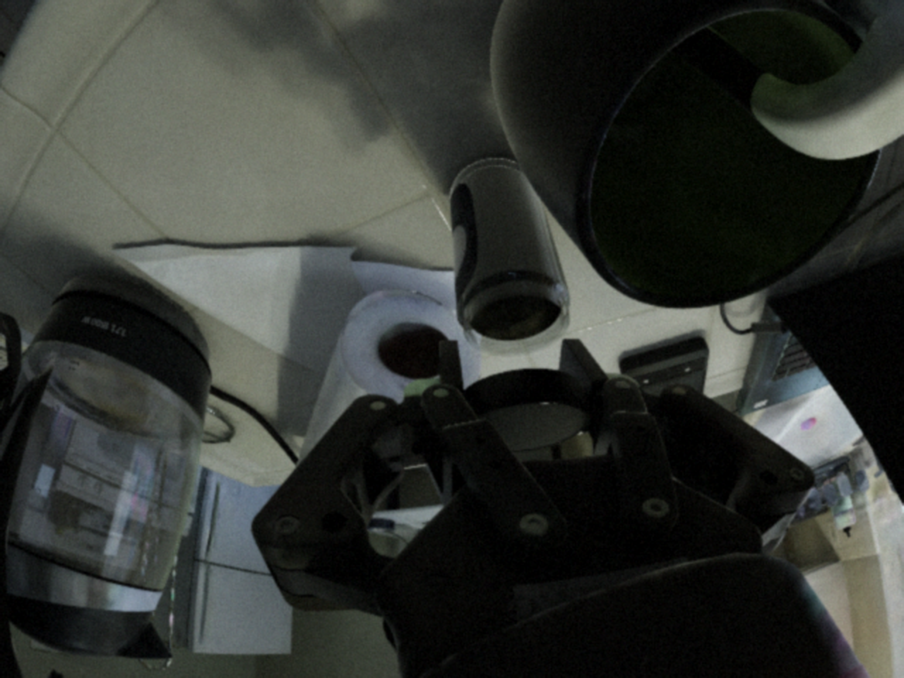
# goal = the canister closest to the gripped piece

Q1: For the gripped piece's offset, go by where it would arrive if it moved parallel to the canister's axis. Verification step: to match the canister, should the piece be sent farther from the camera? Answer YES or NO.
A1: NO
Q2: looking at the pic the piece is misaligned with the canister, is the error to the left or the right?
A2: to the left
